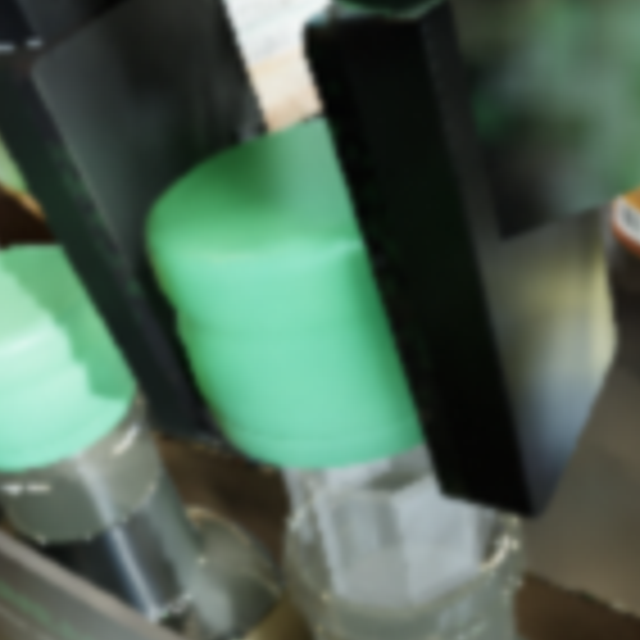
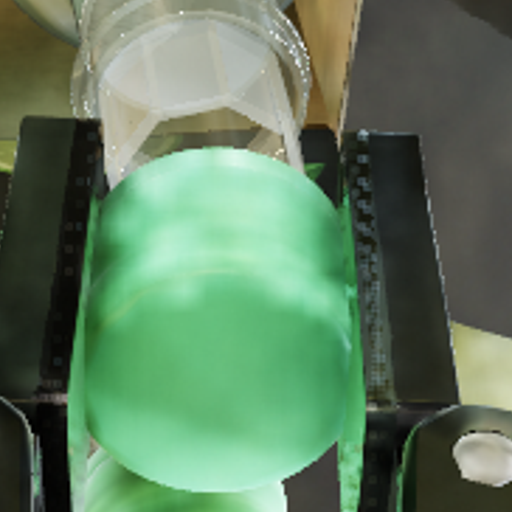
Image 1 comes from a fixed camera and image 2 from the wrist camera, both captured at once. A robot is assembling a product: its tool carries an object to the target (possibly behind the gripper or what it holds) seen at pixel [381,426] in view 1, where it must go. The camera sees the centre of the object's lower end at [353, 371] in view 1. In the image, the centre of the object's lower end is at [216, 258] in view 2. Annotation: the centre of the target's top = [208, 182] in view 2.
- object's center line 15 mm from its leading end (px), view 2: [216, 361]
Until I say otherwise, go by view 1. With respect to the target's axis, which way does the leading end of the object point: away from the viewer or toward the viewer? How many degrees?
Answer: toward, 4°
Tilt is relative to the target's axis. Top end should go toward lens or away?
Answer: toward
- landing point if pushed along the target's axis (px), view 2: [206, 205]
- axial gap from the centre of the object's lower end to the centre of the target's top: 8.8 mm
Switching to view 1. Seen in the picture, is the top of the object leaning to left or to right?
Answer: left
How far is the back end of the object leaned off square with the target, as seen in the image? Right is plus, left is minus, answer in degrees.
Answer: -4°
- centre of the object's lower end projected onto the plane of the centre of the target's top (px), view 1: [366, 444]
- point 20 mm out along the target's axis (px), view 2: [231, 309]
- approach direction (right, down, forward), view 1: [0.16, 0.76, 0.63]
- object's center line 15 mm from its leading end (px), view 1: [310, 216]
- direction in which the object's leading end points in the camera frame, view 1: [0.24, 0.79, 0.56]
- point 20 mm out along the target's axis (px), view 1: [352, 245]
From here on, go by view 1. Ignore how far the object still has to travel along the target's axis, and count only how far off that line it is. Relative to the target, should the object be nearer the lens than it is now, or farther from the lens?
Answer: Farther
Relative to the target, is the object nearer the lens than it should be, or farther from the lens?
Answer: Nearer
